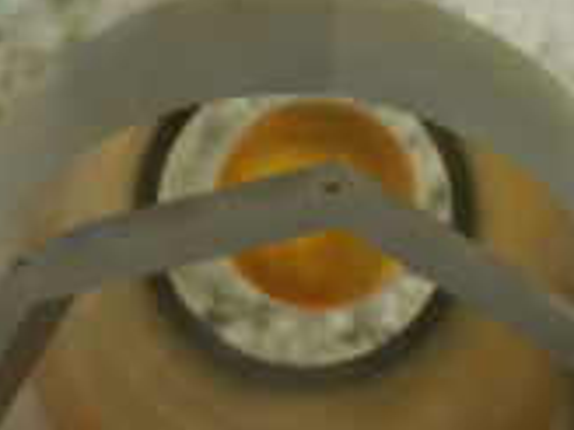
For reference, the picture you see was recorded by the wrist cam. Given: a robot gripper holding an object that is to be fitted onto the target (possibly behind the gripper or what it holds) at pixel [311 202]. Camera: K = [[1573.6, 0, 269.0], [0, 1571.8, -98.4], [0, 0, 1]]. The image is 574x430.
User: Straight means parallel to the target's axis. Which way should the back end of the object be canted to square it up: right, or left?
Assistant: It should be canted left.
